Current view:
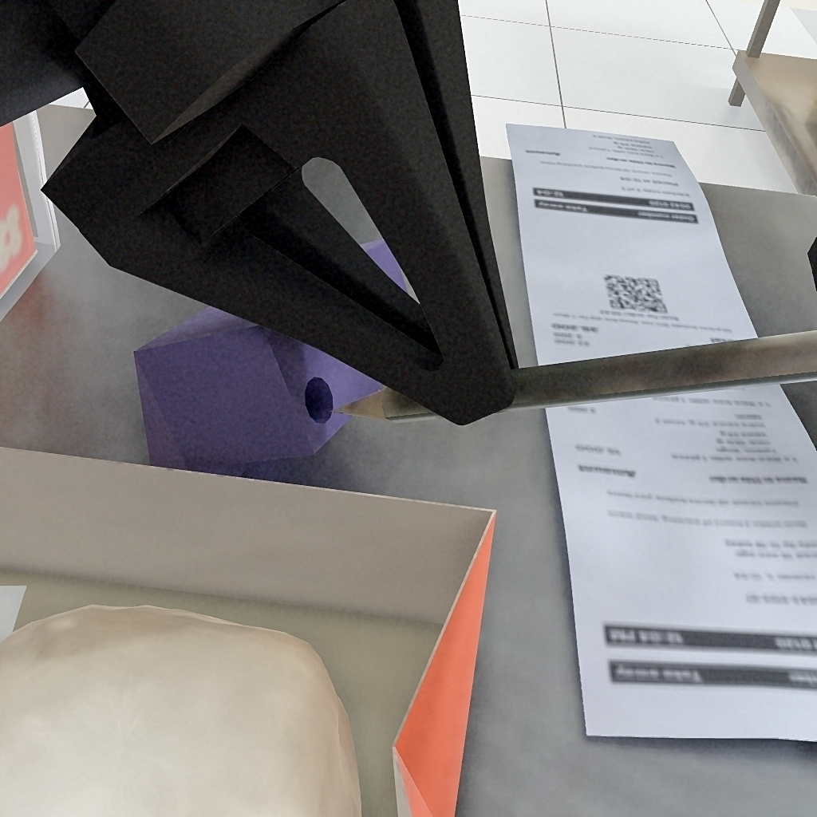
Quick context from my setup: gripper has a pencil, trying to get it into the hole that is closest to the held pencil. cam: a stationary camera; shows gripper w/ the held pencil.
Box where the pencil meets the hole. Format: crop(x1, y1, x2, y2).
crop(280, 320, 460, 500)
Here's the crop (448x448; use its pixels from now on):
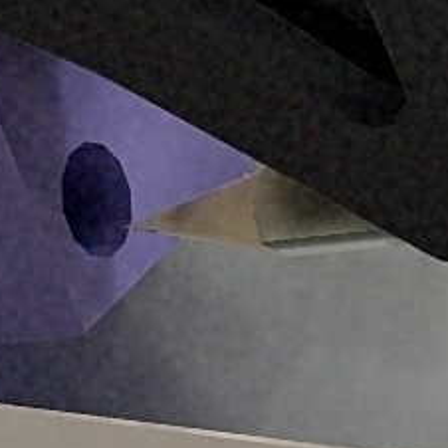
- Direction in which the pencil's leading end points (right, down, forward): [-0.86, 0.10, 0.50]

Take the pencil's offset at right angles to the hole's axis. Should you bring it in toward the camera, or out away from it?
In toward the camera

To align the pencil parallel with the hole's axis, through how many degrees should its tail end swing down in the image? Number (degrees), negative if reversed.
-1
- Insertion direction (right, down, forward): [-0.86, 0.12, 0.50]
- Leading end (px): (124, 227)
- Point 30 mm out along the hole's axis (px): (389, 155)
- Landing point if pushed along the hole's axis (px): (114, 228)
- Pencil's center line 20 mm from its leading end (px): (315, 205)
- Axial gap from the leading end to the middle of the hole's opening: 1.1 mm

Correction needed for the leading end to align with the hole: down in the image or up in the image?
Up

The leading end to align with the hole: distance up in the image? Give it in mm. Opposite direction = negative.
2.8
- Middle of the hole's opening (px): (97, 199)

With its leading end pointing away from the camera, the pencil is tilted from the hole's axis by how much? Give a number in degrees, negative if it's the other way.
0
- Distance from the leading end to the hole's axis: 3.4 mm
